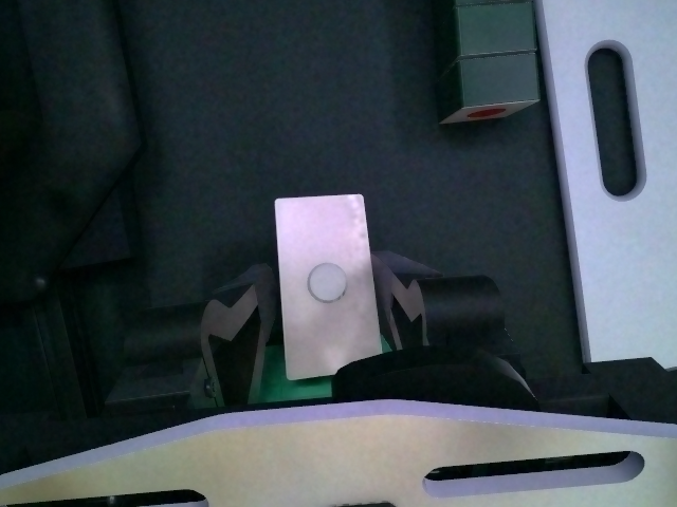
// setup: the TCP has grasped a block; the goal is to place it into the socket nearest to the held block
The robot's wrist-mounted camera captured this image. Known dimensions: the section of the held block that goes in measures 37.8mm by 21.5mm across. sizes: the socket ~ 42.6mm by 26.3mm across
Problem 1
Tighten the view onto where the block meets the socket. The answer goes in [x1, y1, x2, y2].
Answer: [200, 177, 530, 507]
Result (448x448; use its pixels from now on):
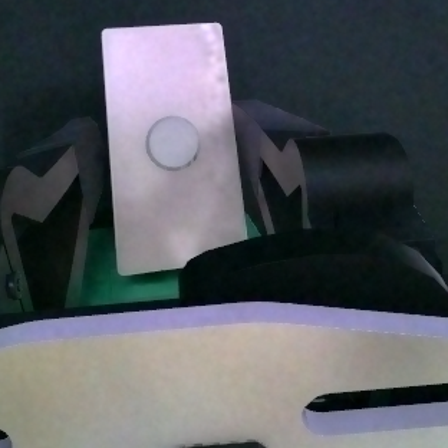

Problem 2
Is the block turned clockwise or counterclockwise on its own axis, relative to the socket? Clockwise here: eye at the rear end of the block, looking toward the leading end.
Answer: Counterclockwise

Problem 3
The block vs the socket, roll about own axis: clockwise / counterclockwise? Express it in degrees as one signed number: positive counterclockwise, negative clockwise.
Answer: 4

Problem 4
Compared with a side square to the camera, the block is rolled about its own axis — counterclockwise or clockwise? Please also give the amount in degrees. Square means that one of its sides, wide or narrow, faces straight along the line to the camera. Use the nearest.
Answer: Counterclockwise, 5 deg

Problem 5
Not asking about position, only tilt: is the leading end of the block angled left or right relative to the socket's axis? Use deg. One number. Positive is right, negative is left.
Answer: -1

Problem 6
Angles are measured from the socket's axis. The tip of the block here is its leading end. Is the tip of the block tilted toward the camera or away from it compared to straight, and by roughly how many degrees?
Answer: Toward the camera, 12°

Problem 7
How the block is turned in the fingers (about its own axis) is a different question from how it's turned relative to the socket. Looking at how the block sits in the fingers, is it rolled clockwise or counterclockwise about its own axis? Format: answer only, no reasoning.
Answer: Counterclockwise

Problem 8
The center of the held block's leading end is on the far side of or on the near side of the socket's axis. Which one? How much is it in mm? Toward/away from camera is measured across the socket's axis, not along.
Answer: Far side, 2.8 mm

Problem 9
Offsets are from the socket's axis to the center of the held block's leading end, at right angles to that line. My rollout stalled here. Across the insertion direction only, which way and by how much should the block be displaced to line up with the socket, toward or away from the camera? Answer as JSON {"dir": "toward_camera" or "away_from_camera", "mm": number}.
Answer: {"dir": "toward_camera", "mm": 2.8}
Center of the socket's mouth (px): [178, 276]
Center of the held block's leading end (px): [179, 265]
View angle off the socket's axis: 71 deg
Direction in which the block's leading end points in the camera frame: [0.08, 0.99, -0.13]
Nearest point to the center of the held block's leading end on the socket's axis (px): [178, 269]
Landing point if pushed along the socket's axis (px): [180, 273]
